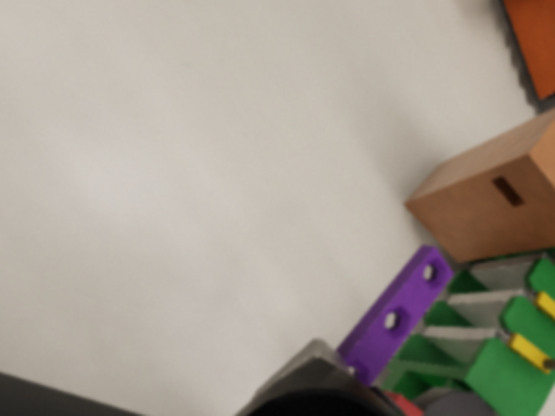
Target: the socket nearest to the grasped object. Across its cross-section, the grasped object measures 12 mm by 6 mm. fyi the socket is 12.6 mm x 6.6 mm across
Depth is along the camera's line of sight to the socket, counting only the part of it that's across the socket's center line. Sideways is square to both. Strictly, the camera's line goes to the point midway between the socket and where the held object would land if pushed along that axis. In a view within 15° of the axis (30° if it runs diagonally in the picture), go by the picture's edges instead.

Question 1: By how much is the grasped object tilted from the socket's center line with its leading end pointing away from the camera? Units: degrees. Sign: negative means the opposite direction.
1
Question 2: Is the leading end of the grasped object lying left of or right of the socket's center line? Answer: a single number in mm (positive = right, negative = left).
-4
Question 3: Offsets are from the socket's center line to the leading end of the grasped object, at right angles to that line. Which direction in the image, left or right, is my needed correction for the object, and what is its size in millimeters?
Right, 4 mm
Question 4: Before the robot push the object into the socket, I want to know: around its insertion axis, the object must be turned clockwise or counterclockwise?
Counterclockwise
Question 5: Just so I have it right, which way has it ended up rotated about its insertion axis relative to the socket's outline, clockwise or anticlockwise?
Clockwise
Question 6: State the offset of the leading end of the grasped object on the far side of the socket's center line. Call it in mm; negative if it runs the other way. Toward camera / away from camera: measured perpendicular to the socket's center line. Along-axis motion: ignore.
-2
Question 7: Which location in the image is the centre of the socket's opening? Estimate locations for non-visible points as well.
(508, 192)
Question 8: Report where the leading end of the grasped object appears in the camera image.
(438, 259)
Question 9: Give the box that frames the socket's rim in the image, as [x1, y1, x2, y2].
[490, 175, 525, 207]
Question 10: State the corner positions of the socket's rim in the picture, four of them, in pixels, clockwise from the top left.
(490, 180), (502, 175), (525, 203), (513, 207)
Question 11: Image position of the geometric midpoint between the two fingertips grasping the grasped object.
(328, 395)
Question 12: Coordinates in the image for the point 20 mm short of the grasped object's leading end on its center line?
(397, 310)
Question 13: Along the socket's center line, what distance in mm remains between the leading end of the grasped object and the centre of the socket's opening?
36 mm
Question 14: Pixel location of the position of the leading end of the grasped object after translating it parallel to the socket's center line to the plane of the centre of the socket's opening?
(499, 181)
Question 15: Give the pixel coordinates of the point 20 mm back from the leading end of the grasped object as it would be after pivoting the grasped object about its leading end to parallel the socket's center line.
(397, 311)
